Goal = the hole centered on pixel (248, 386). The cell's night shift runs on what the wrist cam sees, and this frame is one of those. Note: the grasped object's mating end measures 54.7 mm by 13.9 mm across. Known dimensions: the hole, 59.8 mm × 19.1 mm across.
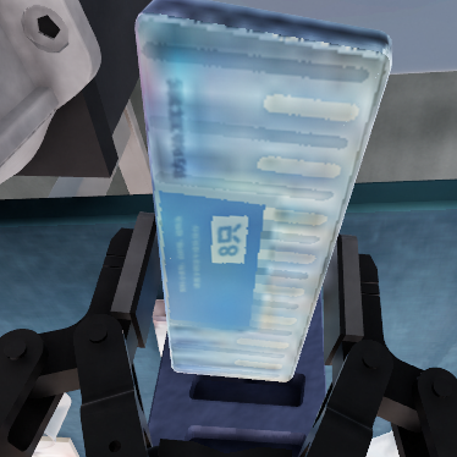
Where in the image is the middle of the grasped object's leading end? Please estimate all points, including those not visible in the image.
(235, 365)
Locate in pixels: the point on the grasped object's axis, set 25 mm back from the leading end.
(239, 335)
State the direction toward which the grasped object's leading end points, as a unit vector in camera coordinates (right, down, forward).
[-0.11, 0.65, 0.75]
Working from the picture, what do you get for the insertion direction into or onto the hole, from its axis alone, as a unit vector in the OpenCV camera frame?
[-0.10, 0.65, 0.76]
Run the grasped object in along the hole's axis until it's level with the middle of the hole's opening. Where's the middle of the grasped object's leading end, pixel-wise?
(232, 400)
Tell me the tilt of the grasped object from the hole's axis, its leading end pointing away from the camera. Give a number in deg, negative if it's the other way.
0
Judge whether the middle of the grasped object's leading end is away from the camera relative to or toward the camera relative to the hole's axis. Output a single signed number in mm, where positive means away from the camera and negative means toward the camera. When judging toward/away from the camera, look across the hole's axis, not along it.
-9
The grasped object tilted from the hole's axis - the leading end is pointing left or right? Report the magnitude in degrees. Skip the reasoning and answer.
Left, 1 deg
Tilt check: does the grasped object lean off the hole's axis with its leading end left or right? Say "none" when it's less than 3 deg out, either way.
none
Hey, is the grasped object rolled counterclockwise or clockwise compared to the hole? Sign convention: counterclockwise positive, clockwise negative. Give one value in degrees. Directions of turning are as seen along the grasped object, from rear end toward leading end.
0
